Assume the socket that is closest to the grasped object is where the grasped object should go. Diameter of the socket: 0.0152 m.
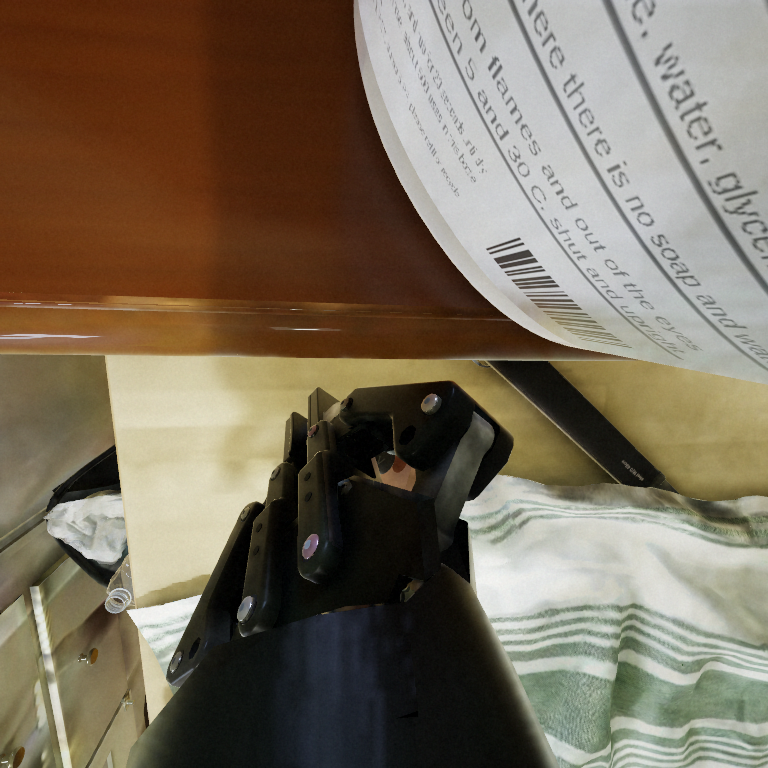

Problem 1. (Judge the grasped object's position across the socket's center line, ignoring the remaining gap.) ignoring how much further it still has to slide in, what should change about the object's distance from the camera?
make it farther

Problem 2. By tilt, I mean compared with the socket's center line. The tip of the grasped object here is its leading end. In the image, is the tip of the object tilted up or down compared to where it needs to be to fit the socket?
down

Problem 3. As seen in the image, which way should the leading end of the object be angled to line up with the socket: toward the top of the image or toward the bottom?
top

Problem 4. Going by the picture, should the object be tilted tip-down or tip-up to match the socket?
tip-up

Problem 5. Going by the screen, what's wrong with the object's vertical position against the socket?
It's low

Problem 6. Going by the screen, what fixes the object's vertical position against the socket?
Bring it higher
